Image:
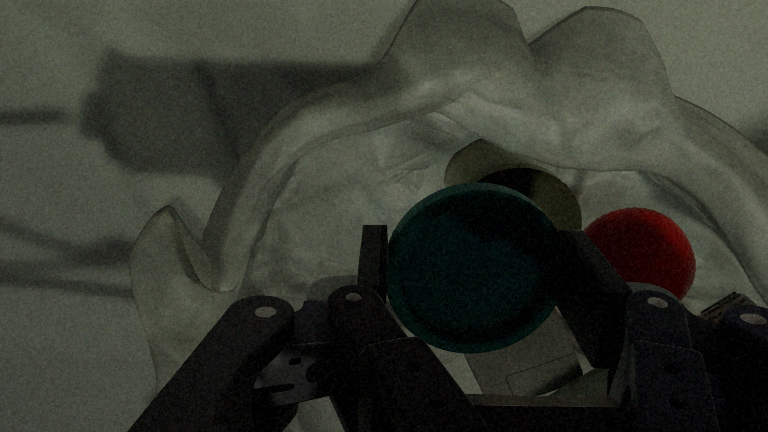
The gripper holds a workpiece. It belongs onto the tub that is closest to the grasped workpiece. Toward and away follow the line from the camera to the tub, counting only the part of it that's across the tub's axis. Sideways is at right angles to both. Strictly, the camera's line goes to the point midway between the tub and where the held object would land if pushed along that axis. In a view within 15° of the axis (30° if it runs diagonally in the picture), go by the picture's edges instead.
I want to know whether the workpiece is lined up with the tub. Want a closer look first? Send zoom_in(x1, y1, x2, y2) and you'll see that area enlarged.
zoom_in(290, 12, 710, 432)
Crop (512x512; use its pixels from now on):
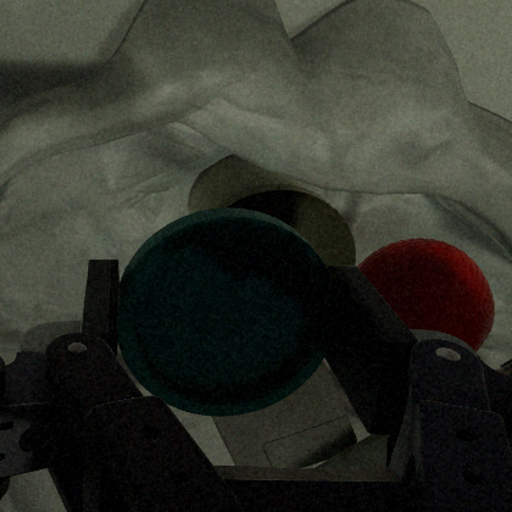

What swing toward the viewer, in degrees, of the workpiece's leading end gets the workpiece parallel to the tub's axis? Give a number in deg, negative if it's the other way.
4

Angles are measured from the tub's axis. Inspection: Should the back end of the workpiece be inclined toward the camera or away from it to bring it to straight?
The back end should be inclined 4° away from the camera.

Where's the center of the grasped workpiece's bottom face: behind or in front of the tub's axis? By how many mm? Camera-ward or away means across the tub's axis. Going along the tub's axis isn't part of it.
In front, 12 mm

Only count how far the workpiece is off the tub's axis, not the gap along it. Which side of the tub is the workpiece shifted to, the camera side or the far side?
The camera side, 12 mm.

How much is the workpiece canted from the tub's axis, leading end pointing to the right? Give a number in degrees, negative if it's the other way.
-1

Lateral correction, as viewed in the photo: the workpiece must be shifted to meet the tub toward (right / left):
Right
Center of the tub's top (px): (273, 267)
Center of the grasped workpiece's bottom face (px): (221, 309)
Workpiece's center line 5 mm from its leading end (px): (225, 318)
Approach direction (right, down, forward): [-0.02, -0.42, 0.91]
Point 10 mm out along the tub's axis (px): (281, 284)
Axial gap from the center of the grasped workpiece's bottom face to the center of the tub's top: 31 mm
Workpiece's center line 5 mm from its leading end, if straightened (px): (225, 320)
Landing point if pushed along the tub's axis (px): (204, 253)
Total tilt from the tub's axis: 4°
